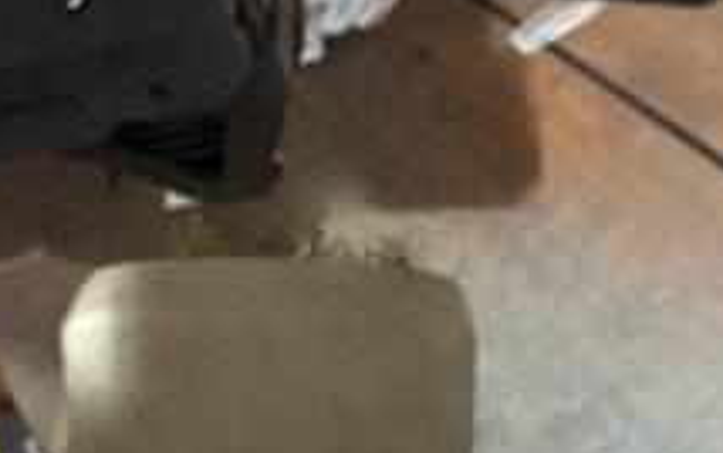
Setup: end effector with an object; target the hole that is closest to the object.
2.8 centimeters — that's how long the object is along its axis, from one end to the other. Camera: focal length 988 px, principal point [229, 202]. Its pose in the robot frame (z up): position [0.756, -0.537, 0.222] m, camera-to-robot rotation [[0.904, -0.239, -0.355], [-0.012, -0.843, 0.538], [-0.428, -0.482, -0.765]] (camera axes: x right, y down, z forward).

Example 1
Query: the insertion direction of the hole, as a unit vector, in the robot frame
[-1.00, 0.00, 0.00]
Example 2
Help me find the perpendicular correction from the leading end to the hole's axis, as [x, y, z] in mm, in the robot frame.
[0.0, 7.7, 3.8]
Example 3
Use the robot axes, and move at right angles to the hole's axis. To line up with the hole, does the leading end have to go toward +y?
Yes
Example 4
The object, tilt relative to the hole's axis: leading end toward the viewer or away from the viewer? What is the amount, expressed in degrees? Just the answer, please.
0°
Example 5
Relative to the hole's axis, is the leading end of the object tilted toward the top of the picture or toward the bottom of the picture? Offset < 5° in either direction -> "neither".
neither
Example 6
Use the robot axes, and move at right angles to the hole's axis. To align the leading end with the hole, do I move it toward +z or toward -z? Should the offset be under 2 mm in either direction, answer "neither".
+z
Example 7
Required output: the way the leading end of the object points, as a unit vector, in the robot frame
[-1.00, 0.01, 0.00]
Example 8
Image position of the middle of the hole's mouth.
[112, 169]
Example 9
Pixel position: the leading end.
[166, 192]
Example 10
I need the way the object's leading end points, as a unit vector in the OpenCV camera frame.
[-0.90, 0.23, 0.36]
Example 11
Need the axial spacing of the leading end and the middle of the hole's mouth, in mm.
12 mm
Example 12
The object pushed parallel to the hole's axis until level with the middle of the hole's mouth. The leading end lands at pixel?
[119, 205]
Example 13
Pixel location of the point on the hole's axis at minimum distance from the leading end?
[159, 155]
